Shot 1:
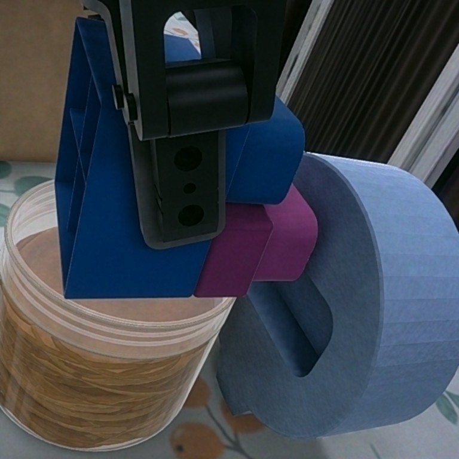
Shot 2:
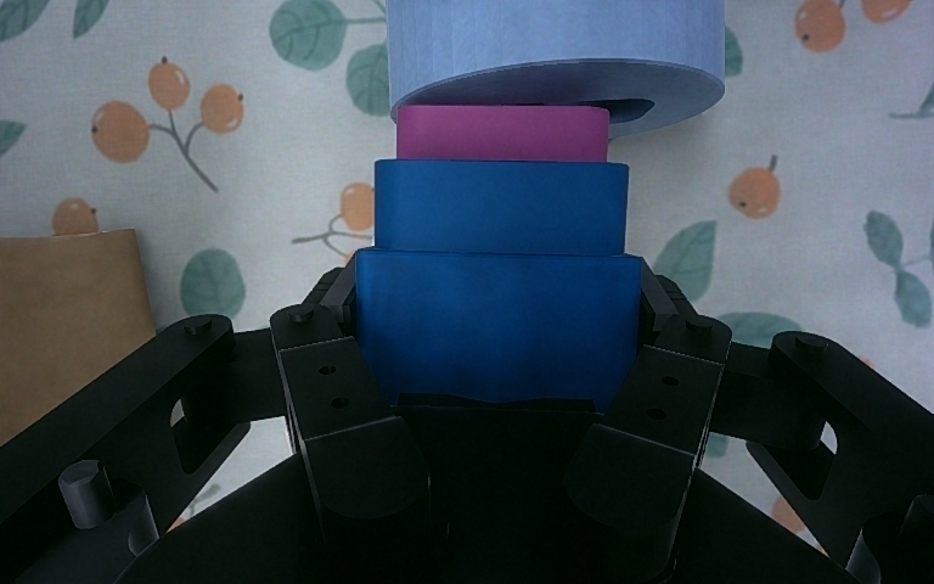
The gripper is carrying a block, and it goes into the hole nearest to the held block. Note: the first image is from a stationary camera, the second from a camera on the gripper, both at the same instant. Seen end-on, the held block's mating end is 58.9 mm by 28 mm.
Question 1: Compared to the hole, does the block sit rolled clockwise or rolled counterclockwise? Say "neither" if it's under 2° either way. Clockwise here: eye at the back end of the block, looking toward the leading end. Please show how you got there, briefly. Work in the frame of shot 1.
Across its leading end, its midline runs from (263, 238) to (288, 176)
Matched to the hole, that would run from (263, 237) to (288, 176)
So it's rolled about 1° counterclockwise
=> neither
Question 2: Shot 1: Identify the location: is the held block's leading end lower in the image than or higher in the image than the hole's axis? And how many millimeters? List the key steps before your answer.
Leading end at (275, 208), hole at (278, 291)
Gap along the axis ≈ 5.0 mm
Pushed straight in, it lands at (286, 209)
Its miss has a component of 82.2 px up in the image
Scale that way ≈ 2.67 px/mm
Offset = 82.2 / 2.67 = 30.8 mm
=> higher, 30.8 mm
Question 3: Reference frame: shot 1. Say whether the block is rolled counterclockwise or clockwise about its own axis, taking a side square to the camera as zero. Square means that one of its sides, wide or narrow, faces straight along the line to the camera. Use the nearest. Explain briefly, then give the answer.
Across its leading end, its midline runs from (263, 238) to (288, 176)
Square to the camera, that would run from (272, 246) to (278, 170)
So it's rolled about 33° clockwise
=> clockwise
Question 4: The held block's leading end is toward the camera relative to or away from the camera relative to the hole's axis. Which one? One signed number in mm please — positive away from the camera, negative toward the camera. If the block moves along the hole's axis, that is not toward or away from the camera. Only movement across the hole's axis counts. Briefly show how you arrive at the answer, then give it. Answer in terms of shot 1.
Shot 1: leading end at (275, 208), hole at (278, 291)
Shot 2: leading end at (501, 113), hole at (550, 115)
Let g be the gap along the axis, d the offset away from shot 1's camera, and s the offset downward in shot 1
s ≈ -30.8 mm
In shot 1 it looks 0.6 mm out along the axis: 0.82 g + 0.57 d + 0.05 s = 0.6
In shot 2 it looks -13.7 mm across the axis (right is positive): -0.84 d + 0.54 s = -13.7
Solving: g = 5.0 mm, d = -3.5 mm
=> -3.5
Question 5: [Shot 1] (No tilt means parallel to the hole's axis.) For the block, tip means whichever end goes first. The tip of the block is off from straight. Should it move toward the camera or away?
away
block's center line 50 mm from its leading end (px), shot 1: (143, 198)
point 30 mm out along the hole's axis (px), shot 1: (208, 291)
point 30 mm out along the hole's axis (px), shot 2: (552, 206)
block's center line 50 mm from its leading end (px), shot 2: (495, 287)
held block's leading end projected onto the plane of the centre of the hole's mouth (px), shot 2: (501, 95)
